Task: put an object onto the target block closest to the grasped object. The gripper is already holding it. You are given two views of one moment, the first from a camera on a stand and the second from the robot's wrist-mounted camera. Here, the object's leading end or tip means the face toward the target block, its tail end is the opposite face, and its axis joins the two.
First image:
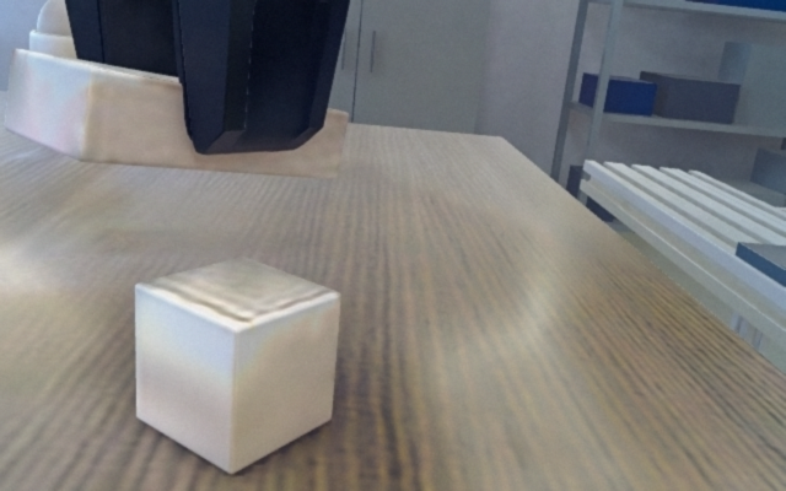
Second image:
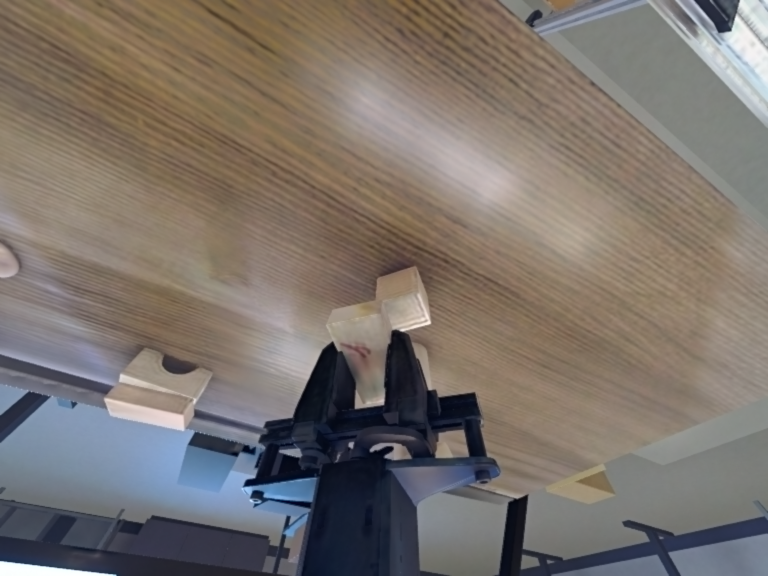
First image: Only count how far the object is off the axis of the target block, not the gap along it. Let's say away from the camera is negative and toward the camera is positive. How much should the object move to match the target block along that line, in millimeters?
+15.2 mm
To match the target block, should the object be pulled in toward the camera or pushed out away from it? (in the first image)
Pulled in
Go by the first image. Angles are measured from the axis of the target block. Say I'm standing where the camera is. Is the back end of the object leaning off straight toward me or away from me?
Away
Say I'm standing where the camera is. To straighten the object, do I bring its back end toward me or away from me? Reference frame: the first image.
Toward
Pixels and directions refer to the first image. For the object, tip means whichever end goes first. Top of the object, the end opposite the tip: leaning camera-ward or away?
Away
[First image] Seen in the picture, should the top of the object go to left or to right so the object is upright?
left
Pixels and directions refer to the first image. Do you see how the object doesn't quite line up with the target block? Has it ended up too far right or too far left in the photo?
It's ended up too far left.
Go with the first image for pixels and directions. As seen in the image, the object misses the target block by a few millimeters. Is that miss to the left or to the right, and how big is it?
To the left, 11.2 mm
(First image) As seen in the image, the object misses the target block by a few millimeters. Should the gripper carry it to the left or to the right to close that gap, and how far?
To the right, 11.2 mm
